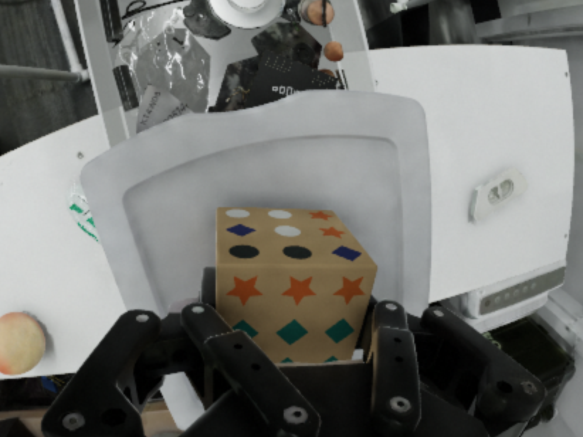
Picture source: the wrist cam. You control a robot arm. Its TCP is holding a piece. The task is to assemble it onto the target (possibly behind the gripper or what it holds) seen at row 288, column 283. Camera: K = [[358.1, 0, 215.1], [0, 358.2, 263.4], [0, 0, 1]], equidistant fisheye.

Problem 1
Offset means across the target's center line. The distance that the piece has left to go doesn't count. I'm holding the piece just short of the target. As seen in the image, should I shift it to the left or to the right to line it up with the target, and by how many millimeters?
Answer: To the right, 2.2 mm
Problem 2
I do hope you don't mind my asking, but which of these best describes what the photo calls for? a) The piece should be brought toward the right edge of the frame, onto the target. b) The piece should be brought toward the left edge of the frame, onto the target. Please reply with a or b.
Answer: a
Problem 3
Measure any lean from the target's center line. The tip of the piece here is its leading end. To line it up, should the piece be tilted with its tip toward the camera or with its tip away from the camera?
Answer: Tilt it 5° with its tip away from the camera.
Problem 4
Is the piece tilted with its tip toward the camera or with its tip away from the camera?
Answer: It's tilted 5° with its tip toward the camera.
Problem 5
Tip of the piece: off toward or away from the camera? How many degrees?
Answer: Toward, 5°
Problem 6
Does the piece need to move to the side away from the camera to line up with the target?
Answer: Yes
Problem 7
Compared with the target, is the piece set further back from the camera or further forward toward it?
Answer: Further forward
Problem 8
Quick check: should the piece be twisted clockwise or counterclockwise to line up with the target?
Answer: counterclockwise
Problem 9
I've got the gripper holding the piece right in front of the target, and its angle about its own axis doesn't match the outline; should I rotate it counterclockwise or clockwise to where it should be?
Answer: Rotate it 14° counterclockwise.
